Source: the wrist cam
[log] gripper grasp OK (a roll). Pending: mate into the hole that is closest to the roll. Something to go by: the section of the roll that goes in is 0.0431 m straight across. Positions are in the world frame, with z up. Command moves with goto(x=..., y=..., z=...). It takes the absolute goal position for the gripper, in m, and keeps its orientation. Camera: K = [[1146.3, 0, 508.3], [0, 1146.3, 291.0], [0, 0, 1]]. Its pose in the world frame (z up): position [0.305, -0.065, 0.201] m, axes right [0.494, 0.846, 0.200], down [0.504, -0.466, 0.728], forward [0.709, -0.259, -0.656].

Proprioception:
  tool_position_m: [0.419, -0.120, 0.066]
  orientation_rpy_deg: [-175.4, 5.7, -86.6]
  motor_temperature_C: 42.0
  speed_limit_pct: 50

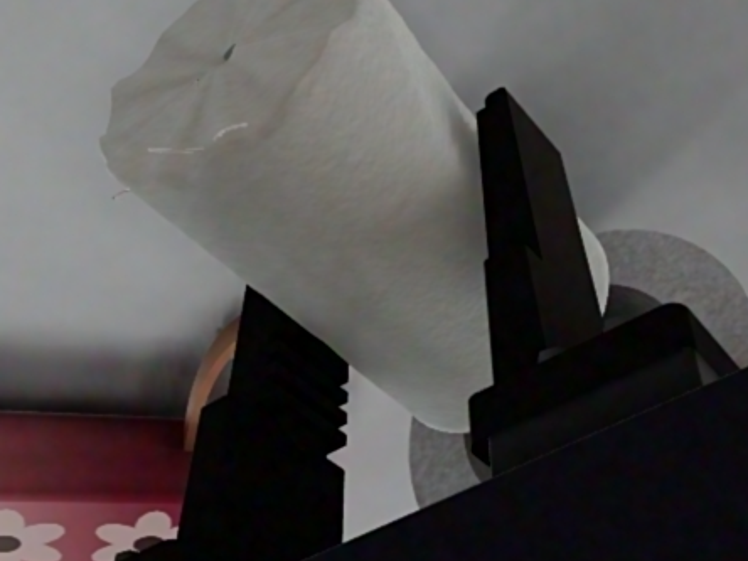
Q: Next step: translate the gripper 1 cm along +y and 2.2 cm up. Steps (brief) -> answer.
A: Now at [0.419, -0.120, 0.066]
Move by [0.000, 0.010, 0.022]
x: 0.419 + 0.000 = 0.419
y: -0.120 + 0.010 = -0.110
z: 0.066 + 0.022 = 0.088
Final answer: goto(x=0.419, y=-0.110, z=0.088)

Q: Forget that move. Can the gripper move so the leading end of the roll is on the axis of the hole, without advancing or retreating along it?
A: goto(x=0.419, y=-0.120, z=0.066)
